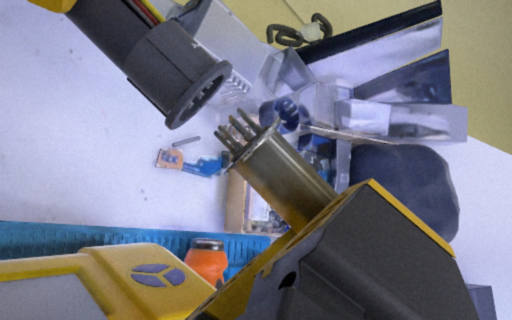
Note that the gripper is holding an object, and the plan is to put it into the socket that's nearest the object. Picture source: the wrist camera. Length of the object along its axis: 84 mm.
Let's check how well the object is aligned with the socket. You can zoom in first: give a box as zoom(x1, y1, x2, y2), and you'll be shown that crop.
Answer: zoom(160, 50, 340, 230)
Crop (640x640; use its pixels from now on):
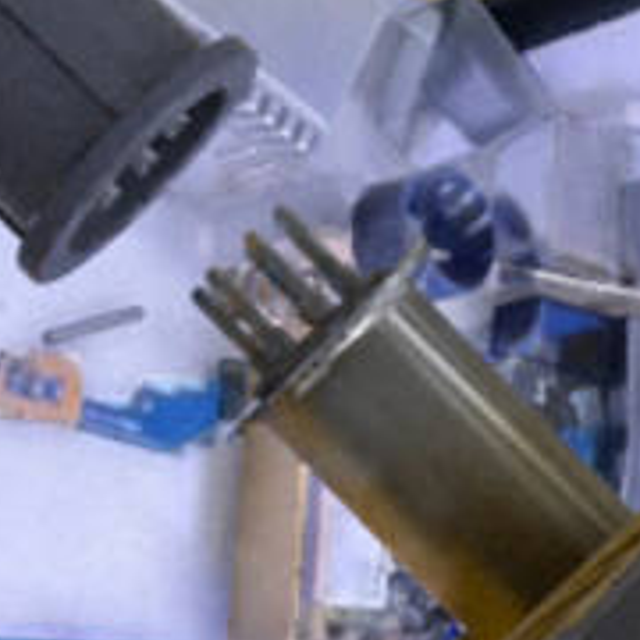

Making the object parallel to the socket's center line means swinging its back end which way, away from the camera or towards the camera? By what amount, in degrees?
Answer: Towards, 1°

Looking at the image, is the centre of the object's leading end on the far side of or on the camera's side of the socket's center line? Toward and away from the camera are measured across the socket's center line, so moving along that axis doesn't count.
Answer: Far side

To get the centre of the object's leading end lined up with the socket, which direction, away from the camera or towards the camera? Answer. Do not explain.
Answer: Towards

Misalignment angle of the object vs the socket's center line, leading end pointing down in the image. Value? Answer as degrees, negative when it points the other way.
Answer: -2

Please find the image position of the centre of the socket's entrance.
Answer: [149, 171]

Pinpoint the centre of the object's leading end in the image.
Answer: [237, 247]

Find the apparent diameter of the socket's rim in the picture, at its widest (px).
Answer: 226 px

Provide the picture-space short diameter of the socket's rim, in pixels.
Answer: 37 px

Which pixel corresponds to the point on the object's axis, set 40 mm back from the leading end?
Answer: [509, 529]

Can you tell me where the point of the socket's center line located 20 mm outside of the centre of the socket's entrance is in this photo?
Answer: [301, 320]

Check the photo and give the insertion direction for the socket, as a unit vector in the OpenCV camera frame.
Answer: [-0.72, -0.70, -0.01]

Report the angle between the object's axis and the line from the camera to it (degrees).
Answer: 86°

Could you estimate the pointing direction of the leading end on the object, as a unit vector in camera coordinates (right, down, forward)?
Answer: [-0.70, -0.72, -0.04]

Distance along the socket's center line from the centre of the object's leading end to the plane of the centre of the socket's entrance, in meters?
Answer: 0.010 m

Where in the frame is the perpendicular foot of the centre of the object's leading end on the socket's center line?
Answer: [223, 244]

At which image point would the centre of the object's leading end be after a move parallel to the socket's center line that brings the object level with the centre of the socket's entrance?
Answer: [168, 180]

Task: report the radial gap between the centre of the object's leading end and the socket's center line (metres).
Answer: 0.012 m

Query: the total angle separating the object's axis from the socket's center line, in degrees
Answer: 2°
